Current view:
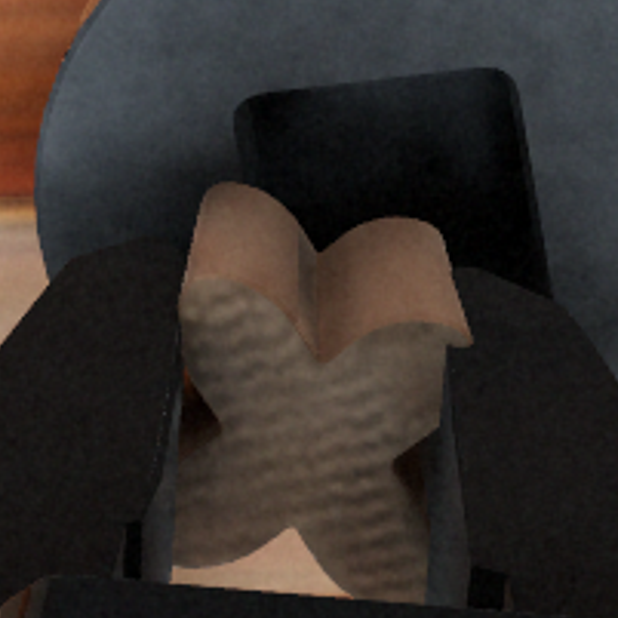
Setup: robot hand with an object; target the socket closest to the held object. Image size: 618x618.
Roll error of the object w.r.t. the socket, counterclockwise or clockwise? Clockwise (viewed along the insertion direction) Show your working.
Across its leading end, its midline runs from (184, 302) to (431, 346)
Matched to the socket, that would run from (184, 343) to (432, 304)
So it's rolled about 19° clockwise
Answer: clockwise
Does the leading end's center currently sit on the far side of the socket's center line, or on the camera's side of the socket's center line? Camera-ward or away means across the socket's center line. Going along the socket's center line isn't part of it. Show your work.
Leading end at (307, 324), socket at (394, 211)
Gap along the axis ≈ 3.2 mm
Pushed straight in, it lands at (308, 305)
Its miss has a component of 91.7 px away from the camera
Scale that way ≈ 8.81 px/mm
Offset = 91.7 / 8.81 = 10.4 mm
Answer: far side
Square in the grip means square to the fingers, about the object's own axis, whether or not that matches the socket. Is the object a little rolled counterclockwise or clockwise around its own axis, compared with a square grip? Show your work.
Across its leading end, its midline runs from (184, 302) to (431, 346)
Square in the fingers, that would run from (182, 314) to (433, 334)
So it's rolled about 5° clockwise
Answer: clockwise
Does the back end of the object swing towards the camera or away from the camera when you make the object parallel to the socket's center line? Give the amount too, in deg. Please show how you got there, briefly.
If it were straight, the object would be seen about 34° from end-on
It's seen about 23° from end-on
Its back end leans 34 - 23 = 11° towards the camera, so its leading end points away from the camera
Answer: 11 degrees away
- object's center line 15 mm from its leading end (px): (308, 393)
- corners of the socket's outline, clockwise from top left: (227, 98), (518, 56), (556, 320), (278, 356)
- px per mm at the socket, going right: 10.0
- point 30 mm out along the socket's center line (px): (415, 410)
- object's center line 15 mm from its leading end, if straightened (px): (306, 425)
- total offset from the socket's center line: 13.9 mm
